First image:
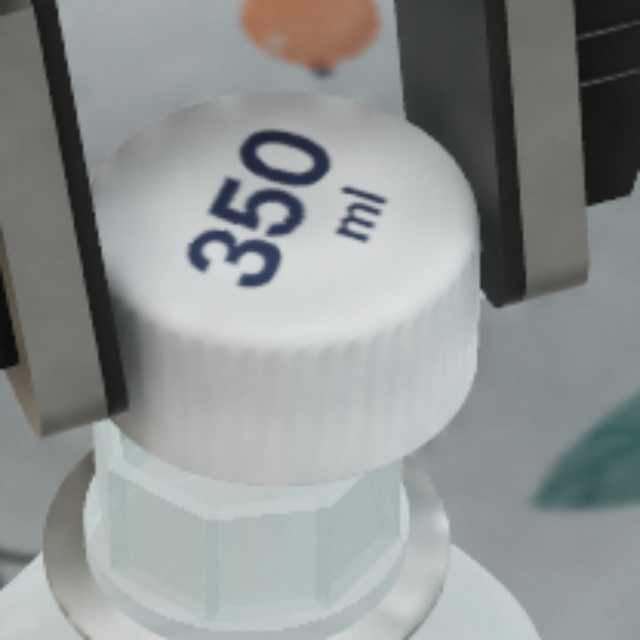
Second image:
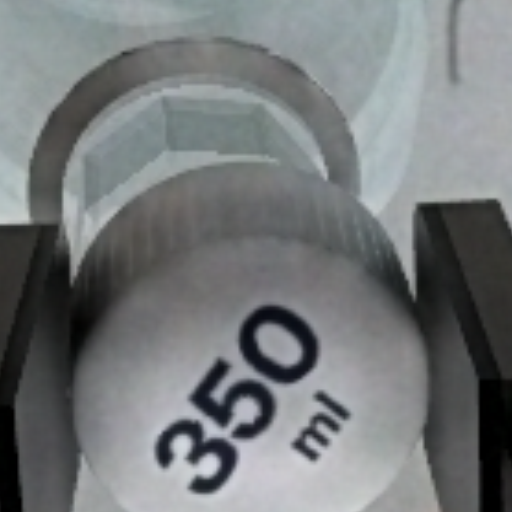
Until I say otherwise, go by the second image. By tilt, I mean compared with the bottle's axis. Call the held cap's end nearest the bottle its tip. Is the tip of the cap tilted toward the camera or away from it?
away
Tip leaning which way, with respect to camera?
Away from the camera.
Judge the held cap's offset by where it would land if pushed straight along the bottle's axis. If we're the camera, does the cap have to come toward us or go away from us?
toward us
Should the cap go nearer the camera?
Yes
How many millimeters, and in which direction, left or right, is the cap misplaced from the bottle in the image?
2.4 mm, right
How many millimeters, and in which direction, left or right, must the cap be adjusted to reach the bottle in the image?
2.4 mm, left
